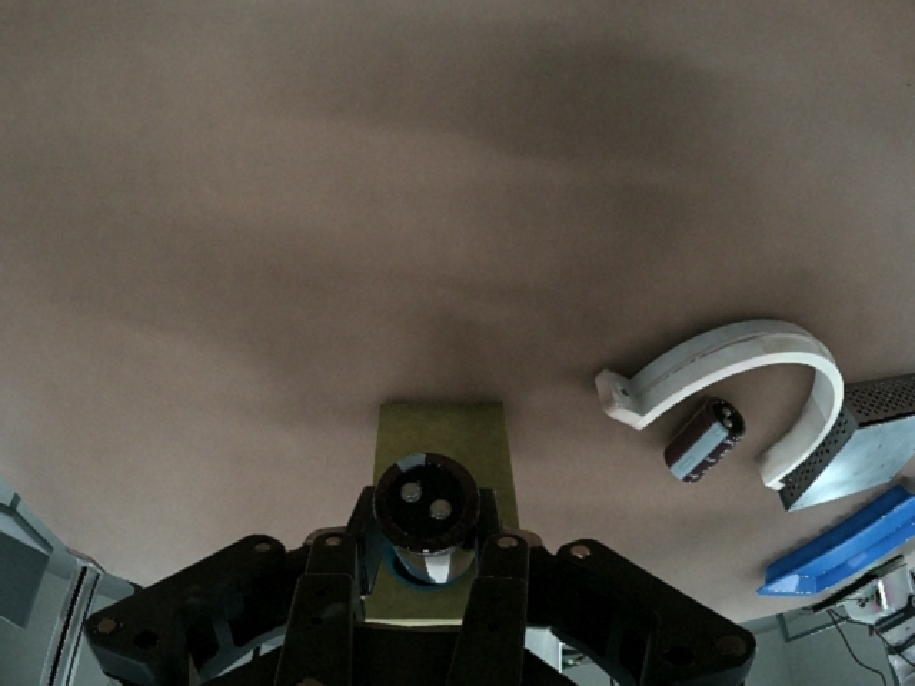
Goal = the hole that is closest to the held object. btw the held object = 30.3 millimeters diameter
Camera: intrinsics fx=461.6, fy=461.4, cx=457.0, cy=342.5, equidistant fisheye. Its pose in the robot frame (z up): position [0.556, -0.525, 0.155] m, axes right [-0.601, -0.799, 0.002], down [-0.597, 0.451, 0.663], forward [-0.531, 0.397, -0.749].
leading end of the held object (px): (437, 546)
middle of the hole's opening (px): (428, 548)
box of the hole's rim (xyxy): [387, 513, 469, 585]
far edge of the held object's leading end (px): (433, 511)
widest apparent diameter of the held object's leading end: 76 px
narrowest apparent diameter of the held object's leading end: 71 px
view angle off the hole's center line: 23°
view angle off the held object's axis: 13°
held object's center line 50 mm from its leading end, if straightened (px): (431, 483)
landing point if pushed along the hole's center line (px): (437, 549)
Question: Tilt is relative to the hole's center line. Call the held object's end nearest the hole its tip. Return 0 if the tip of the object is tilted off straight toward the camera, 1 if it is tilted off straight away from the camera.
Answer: 1
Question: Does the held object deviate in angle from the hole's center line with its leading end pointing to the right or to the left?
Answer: right
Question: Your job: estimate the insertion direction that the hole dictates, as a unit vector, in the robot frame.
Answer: [-0.80, 0.60, 0.00]
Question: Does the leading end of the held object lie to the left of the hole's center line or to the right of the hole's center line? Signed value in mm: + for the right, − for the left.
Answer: +3.6
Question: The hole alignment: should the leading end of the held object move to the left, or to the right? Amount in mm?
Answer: left, 3.6 mm
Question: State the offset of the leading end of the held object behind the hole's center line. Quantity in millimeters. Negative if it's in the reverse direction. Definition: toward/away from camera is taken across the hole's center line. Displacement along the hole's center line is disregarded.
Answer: -1.1
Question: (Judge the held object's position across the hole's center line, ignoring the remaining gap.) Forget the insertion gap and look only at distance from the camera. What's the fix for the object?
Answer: Move it away from the camera.
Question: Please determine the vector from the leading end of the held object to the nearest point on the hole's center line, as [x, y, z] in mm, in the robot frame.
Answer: [2.2, 2.9, -0.6]
